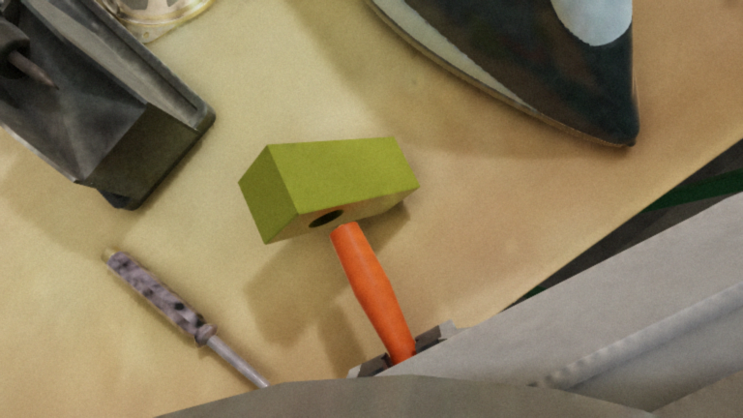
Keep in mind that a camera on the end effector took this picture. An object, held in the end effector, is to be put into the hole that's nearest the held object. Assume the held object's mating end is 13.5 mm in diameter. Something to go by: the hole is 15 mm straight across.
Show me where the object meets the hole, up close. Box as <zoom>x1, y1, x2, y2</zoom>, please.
<zoom>270, 190, 430, 350</zoom>
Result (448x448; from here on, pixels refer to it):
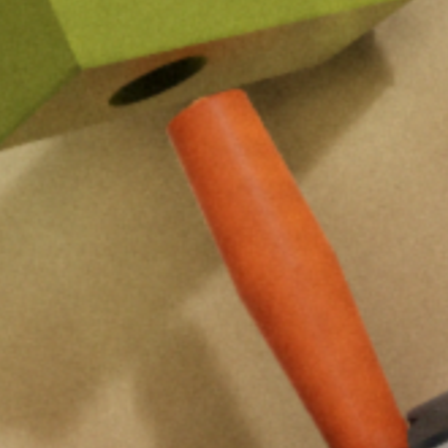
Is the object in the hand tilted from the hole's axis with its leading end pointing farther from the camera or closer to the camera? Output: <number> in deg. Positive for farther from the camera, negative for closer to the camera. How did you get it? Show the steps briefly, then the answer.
If it were straight, the object would be seen about 79° from end-on
It's seen about 76° from end-on
Its rear end leans 79 - 76 = 3° closer to the camera, so its leading end points farther from the camera
Answer: +3
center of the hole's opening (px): (158, 81)
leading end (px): (198, 98)
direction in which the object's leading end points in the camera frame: [-0.45, -0.86, 0.25]
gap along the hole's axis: 4.6 mm
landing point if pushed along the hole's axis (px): (184, 68)
